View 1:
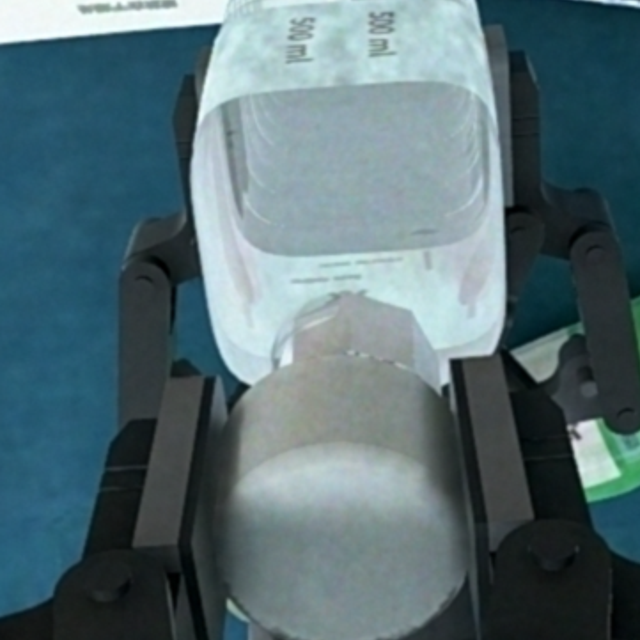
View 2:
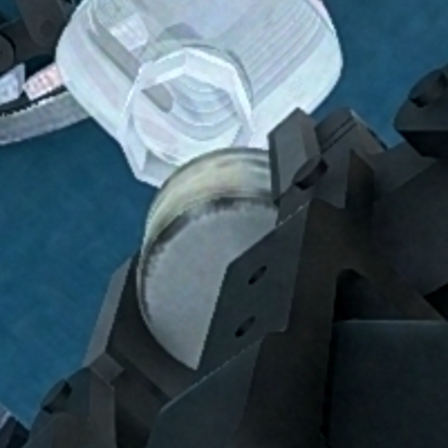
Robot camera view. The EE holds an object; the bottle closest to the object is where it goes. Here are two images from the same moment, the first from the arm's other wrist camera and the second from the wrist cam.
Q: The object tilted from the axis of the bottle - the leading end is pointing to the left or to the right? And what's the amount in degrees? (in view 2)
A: Right, 0.7°

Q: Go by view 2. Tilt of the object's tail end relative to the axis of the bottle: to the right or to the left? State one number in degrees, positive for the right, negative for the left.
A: -0.7

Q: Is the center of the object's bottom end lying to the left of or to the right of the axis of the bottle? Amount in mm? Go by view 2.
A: Right, 11.1 mm

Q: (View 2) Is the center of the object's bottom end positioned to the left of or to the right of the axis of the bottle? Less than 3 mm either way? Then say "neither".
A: Right

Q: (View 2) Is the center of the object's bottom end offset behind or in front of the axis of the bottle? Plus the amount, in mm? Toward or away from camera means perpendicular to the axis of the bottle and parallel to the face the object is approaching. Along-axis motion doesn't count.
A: Behind, 9.4 mm

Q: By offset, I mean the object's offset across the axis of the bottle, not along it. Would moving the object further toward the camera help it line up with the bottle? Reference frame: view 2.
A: Yes

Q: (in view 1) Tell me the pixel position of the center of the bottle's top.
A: (357, 424)

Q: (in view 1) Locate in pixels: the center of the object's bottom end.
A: (341, 456)

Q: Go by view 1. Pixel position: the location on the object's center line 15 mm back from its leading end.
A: (341, 527)

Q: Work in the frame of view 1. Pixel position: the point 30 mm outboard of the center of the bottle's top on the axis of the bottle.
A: (355, 548)

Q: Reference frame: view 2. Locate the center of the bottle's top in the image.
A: (184, 132)

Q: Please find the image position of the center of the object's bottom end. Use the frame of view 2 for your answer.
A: (240, 237)

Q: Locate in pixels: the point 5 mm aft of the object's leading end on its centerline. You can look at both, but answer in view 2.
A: (240, 248)

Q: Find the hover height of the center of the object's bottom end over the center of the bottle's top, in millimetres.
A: 28.7 mm

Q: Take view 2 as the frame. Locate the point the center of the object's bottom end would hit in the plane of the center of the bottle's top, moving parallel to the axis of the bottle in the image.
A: (238, 181)

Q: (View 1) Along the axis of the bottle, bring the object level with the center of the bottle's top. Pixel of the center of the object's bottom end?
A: (344, 344)
